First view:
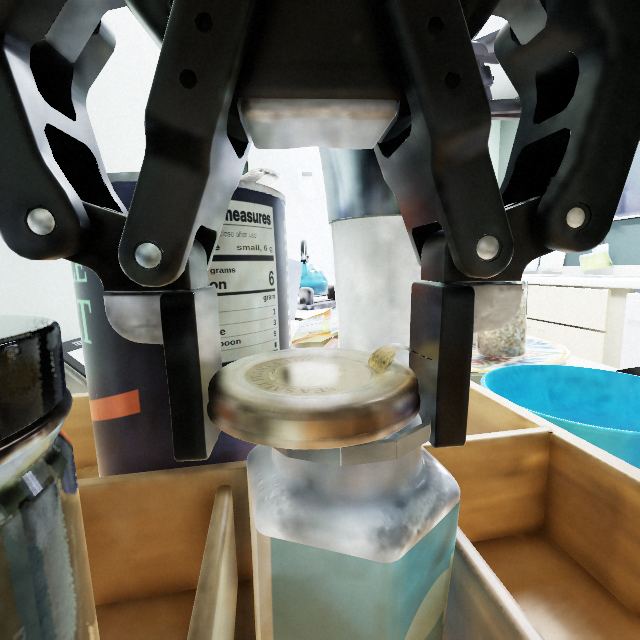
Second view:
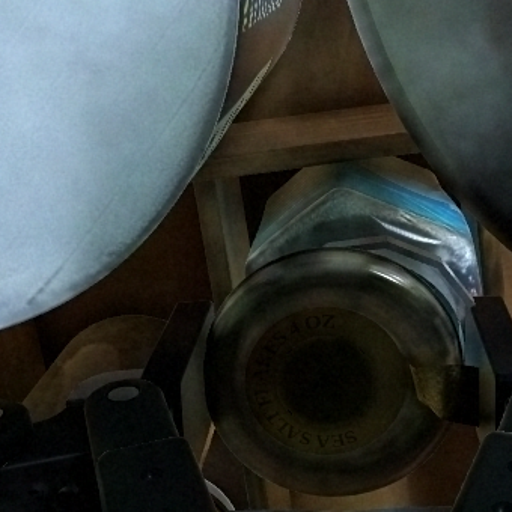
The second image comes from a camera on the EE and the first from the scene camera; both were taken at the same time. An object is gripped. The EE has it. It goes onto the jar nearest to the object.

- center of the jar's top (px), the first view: [343, 403]
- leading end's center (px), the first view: [314, 397]
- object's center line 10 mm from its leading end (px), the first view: [313, 357]
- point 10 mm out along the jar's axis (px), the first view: [342, 365]
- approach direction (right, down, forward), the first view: [0.02, 0.99, 0.15]
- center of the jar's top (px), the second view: [371, 348]
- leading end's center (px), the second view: [333, 368]
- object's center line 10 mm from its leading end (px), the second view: [332, 393]
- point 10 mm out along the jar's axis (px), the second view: [372, 371]
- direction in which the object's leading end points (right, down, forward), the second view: [-0.01, -0.25, 0.97]
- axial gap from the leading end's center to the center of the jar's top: 3.0 mm
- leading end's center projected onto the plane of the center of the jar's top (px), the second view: [333, 361]
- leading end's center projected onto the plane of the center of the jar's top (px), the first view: [314, 409]
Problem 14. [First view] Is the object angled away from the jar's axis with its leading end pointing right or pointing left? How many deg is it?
0°
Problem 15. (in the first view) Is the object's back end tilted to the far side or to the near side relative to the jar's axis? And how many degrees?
0°
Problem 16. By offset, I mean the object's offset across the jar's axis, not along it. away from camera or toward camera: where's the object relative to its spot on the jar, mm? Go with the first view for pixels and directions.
toward camera, 3.3 mm
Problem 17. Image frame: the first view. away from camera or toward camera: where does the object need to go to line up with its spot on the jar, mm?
away from camera, 3.3 mm
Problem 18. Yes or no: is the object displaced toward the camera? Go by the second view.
No
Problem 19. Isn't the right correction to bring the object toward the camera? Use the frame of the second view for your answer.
Yes
